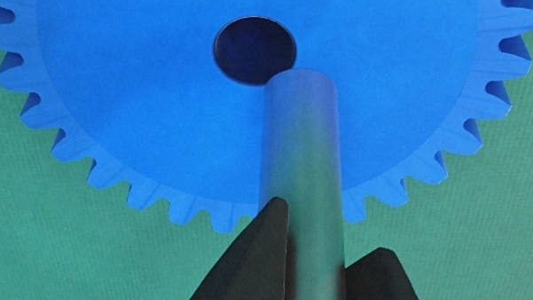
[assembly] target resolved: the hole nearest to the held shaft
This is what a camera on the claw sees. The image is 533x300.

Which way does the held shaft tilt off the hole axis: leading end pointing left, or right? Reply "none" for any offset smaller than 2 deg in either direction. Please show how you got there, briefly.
Leading end at (300, 92)
30 mm back along its center line: (299, 253)
If it were straight, that would be at (302, 230)
The difference has a component of 1.1 px left
At about 7.46 px/mm, that's 1.1 / 7.46 = 0.1 mm
Its back end leans asin(0.1 / 30) = 0° that way
Answer: none
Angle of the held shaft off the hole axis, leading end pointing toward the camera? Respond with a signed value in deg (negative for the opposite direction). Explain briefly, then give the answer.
Leading end at (300, 92)
30 mm back along its center line: (299, 253)
If it were straight, that would be at (302, 230)
The difference has a component of 24.4 px away from the camera
At about 4.96 px/mm, that's 24.4 / 4.96 = 4.9 mm
Its back end leans asin(4.9 / 30) = 9° that way, so its leading end points toward the camera
Answer: 9
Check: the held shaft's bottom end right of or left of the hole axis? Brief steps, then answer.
Leading end at (300, 92), hole at (254, 52)
Gap along the axis ≈ 11.5 mm
Pushed straight in, it lands at (299, 53)
Its miss has a component of 44.8 px right
Scale that way ≈ 5.68 px/mm
Offset = 44.8 / 5.68 = 7.9 mm
Answer: right
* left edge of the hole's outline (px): (215, 51)
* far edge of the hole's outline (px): (254, 84)
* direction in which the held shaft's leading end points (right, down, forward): [0.05, -0.76, 0.65]
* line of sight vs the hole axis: 34 deg
